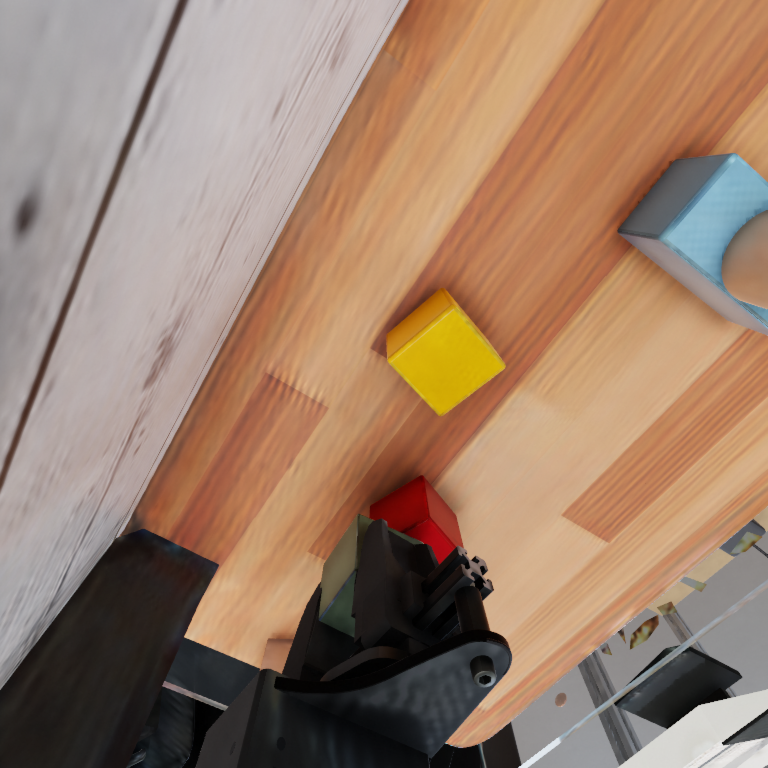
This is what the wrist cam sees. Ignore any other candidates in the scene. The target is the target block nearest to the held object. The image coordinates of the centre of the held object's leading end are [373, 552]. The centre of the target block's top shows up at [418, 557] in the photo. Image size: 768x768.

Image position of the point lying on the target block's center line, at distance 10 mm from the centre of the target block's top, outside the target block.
[420, 577]
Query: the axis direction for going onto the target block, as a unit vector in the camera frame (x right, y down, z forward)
[-0.01, -0.39, 0.92]
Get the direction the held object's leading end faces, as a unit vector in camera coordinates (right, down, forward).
[-0.02, -0.38, 0.93]
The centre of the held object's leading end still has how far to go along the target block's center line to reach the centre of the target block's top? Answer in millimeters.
3.9 mm
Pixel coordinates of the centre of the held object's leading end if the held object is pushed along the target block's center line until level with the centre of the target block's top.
[373, 545]
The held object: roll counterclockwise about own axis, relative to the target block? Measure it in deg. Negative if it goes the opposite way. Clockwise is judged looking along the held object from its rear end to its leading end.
24
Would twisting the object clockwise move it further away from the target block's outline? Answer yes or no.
No
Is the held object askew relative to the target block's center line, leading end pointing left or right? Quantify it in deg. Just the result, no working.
1° left
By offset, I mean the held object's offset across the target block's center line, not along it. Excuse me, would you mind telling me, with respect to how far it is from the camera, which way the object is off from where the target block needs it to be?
Too near the camera
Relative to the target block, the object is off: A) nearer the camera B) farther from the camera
A
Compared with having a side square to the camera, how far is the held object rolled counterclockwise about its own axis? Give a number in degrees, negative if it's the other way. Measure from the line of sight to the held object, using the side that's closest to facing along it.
-29
